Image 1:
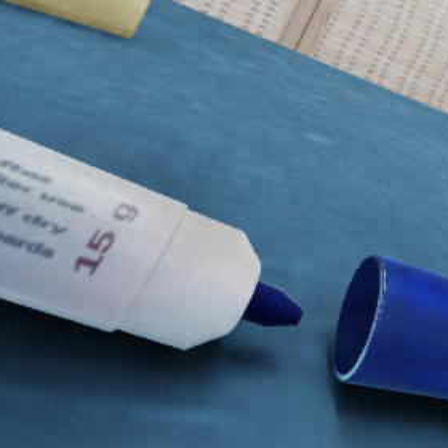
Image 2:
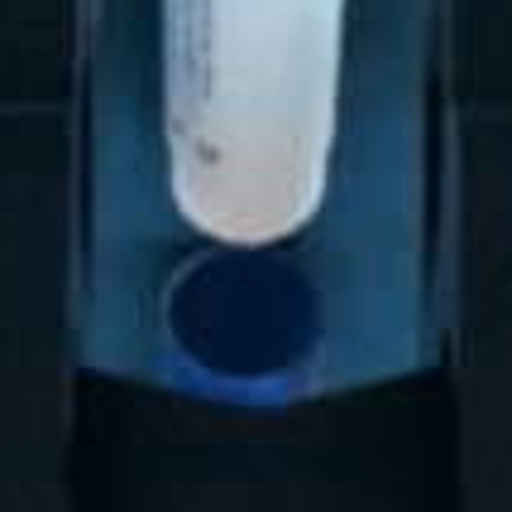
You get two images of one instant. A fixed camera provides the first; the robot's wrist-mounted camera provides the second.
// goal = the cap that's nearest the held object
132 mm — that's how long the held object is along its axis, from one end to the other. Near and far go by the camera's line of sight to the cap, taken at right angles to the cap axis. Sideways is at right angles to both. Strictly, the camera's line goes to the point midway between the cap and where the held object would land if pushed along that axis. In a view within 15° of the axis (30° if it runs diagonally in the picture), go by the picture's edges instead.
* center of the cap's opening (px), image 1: (356, 312)
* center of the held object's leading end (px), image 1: (298, 316)
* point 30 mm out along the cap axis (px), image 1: (131, 256)
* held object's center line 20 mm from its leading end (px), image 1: (153, 264)
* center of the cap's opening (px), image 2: (243, 311)
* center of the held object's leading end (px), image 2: (246, 242)
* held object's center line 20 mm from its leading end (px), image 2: (249, 127)
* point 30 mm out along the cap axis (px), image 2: (249, 110)
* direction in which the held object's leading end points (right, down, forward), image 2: [-0.09, 0.61, 0.79]
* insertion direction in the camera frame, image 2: [-0.09, 0.69, 0.72]
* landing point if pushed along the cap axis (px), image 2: (245, 289)
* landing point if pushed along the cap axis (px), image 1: (349, 328)
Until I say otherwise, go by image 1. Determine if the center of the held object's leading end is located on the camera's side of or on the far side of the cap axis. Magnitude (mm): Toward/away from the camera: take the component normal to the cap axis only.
1 mm to the far side
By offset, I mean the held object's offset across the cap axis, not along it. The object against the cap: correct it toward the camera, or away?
toward the camera
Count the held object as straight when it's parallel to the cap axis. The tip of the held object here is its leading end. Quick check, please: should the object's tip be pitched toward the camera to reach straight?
Yes
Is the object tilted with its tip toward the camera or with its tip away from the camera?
It's tilted 3.1° with its tip away from the camera.
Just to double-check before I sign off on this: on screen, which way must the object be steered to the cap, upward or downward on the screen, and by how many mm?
Upward, 2 mm
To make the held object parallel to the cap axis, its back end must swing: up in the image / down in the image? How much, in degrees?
5.2° down
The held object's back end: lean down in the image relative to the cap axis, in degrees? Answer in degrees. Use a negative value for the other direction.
-5.2
